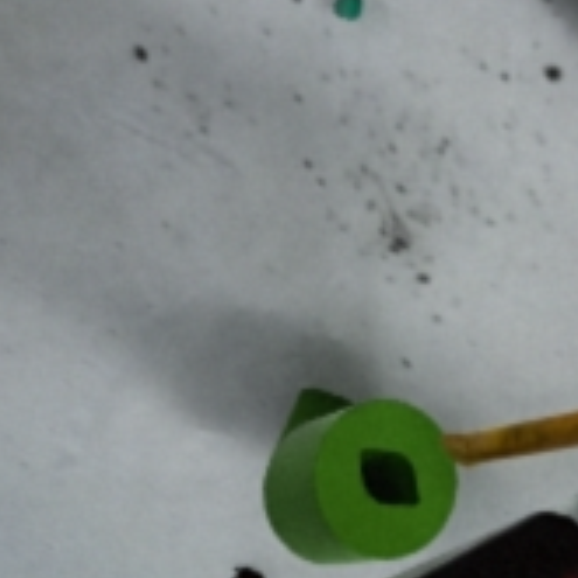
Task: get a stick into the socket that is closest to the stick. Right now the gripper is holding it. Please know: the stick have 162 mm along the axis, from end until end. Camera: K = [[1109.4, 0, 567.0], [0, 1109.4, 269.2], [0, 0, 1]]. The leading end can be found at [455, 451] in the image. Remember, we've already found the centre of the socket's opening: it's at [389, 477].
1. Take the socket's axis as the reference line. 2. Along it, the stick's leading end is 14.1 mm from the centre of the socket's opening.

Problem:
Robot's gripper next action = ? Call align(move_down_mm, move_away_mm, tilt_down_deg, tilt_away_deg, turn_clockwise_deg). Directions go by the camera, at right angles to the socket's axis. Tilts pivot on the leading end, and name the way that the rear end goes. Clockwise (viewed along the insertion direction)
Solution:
align(2.2, -8.6, -2, 1, 0)

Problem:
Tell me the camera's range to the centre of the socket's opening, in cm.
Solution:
23.8 cm

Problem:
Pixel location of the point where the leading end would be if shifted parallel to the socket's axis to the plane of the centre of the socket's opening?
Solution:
[423, 458]

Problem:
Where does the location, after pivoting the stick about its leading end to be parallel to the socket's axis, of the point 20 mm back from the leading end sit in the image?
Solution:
[508, 438]
